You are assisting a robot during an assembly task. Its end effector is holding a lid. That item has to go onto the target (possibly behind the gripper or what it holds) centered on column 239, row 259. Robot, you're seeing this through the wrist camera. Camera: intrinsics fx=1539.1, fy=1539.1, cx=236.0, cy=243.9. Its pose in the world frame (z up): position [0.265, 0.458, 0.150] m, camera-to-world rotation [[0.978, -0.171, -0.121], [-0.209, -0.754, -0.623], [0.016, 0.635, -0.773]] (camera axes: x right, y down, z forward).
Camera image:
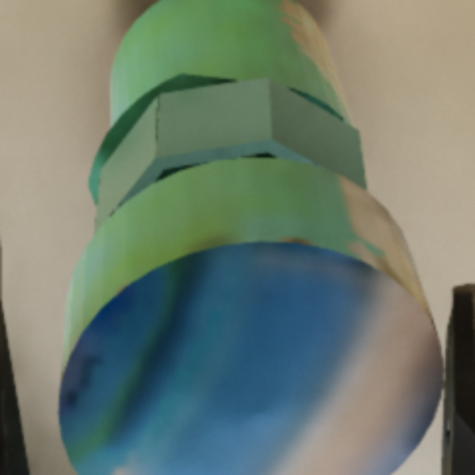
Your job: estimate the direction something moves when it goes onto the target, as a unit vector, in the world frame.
[0.00, 0.00, -1.00]

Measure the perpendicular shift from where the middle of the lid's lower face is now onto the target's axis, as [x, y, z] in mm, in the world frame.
[-0.7, -4.4, 0.0]

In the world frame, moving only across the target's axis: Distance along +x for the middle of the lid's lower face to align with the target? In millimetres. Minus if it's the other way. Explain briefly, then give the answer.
Move right ≈ 0.2 mm, along [0.98, -0.19, 0.00]
Move farther from the camera ≈ 4.5 mm, along [-0.19, -0.98, 0.00]
x: 0.2 × 0.98 + 4.5 × -0.19 = -0.7 mm
Answer: -0.7

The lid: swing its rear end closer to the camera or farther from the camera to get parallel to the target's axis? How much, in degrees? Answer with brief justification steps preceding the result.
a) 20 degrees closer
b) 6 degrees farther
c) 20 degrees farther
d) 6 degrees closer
If it were straight, the lid would be seen about 42° from end-on
It's seen about 36° from end-on
Its rear end leans 42 - 36 = 6° closer to the camera, so its leading end points farther from the camera
Answer: b

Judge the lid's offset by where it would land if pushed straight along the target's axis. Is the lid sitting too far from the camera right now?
No

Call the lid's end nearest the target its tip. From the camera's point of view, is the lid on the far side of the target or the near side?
The near side

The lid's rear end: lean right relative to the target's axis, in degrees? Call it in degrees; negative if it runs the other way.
0
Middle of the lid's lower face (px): (239, 311)
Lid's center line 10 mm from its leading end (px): (241, 382)
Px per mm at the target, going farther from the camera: 8.0
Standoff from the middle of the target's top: 12.4 mm
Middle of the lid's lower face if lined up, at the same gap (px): (242, 348)
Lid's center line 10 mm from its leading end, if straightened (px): (241, 391)
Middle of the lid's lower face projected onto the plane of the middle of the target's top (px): (237, 223)
